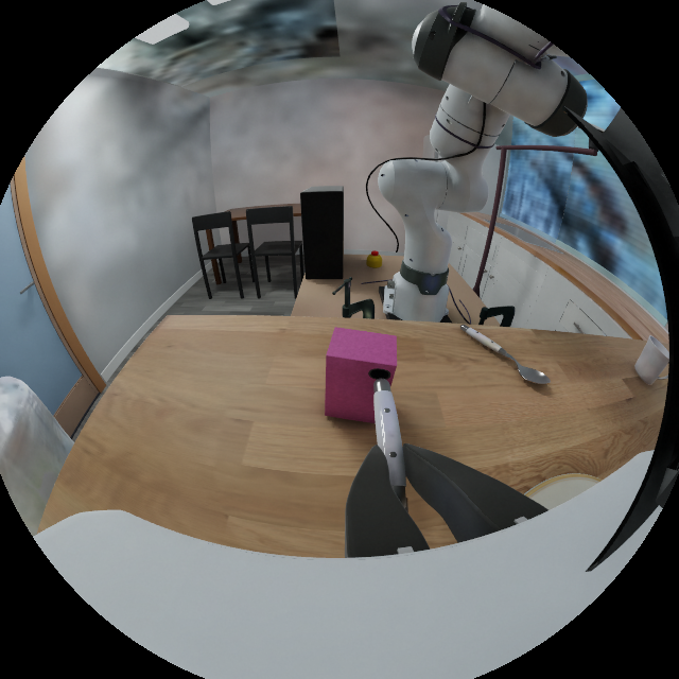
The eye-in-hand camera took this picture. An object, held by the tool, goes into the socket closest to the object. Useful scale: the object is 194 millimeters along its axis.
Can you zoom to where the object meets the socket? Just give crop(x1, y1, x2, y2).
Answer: crop(340, 350, 450, 460)
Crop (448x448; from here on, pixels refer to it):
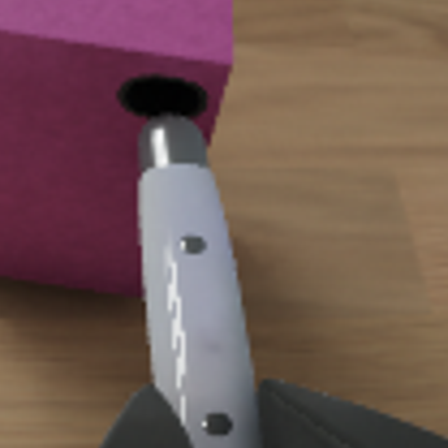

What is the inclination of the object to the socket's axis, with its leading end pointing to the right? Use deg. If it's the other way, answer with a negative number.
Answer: -9

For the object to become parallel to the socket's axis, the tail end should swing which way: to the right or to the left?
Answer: left

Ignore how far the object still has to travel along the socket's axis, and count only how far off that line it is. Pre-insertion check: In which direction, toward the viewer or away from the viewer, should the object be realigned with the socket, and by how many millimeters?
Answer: Away from the viewer, 5.0 mm

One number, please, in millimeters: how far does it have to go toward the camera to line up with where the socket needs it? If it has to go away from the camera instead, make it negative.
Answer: -5.0 mm

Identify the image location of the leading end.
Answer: (167, 119)

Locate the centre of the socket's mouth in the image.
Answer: (163, 98)

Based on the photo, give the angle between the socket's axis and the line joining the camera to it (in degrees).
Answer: 45 degrees

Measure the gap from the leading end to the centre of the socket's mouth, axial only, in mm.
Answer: 10.3 mm

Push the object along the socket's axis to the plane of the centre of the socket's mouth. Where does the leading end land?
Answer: (169, 80)
